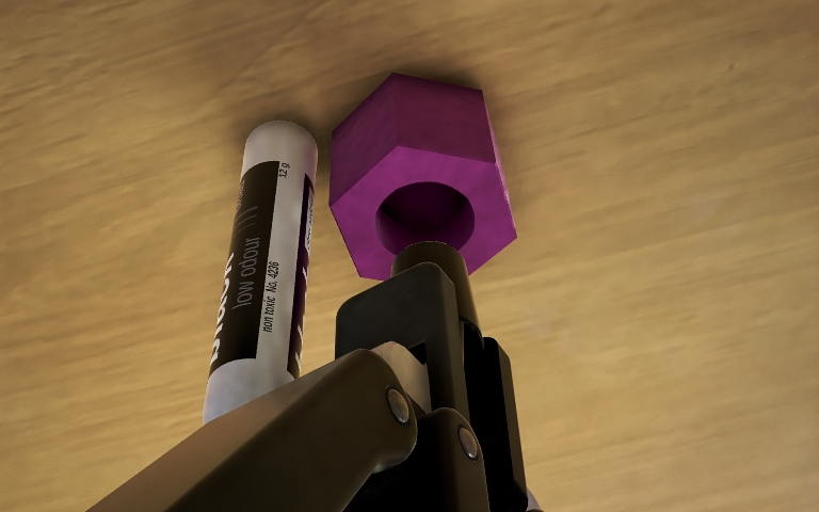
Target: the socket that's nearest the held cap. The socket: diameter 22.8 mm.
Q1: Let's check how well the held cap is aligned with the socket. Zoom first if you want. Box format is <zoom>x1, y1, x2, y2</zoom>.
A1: <zoom>280, 20, 560, 300</zoom>
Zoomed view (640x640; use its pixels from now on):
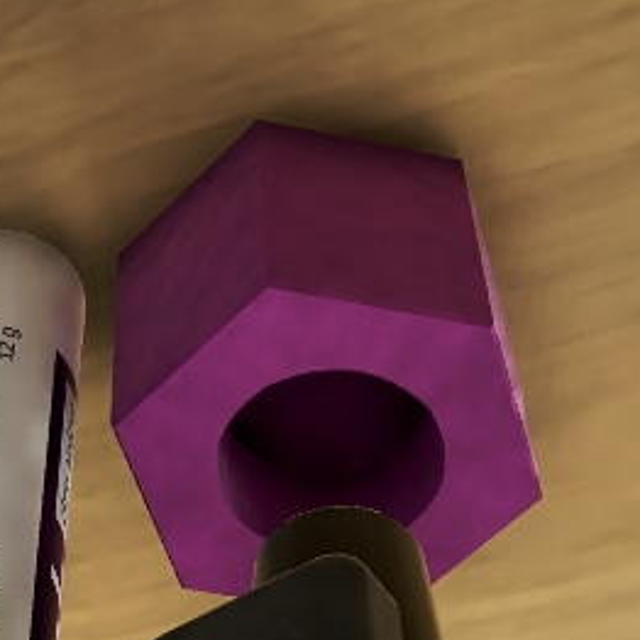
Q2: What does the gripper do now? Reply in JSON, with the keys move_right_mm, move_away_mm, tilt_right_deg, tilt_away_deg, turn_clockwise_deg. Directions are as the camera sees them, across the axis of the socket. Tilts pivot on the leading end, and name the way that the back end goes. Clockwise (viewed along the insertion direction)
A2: {"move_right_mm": 0.0, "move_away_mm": 7.8, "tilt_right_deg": 1, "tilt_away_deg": 0, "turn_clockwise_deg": 0}
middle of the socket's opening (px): (330, 464)
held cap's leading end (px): (339, 570)
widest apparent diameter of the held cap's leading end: 174 px
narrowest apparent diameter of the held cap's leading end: 132 px
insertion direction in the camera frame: [-0.04, -0.63, 0.77]
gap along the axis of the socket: 25.7 mm
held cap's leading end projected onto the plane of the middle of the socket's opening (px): (325, 400)
